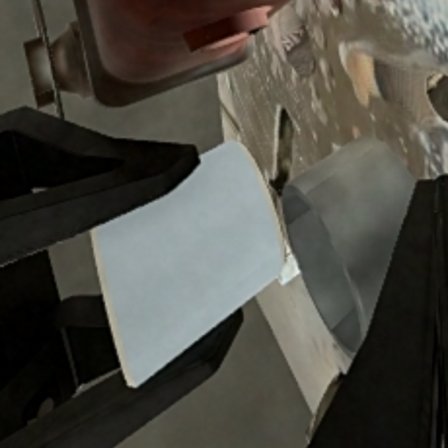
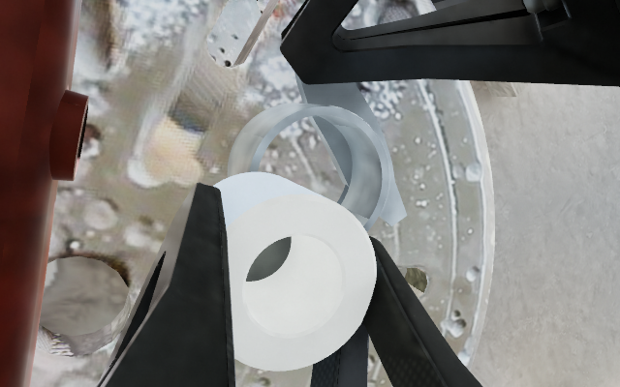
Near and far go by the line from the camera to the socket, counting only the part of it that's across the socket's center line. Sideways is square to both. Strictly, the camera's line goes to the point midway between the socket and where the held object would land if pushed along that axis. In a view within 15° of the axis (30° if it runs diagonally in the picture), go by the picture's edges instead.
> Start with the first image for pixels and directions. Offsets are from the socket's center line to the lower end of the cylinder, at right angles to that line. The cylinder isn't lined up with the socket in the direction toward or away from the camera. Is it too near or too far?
Too far
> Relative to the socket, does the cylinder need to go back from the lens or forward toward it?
Forward toward the lens, 11.0 mm.
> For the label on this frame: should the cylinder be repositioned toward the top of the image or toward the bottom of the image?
Bottom
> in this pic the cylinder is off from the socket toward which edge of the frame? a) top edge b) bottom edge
a
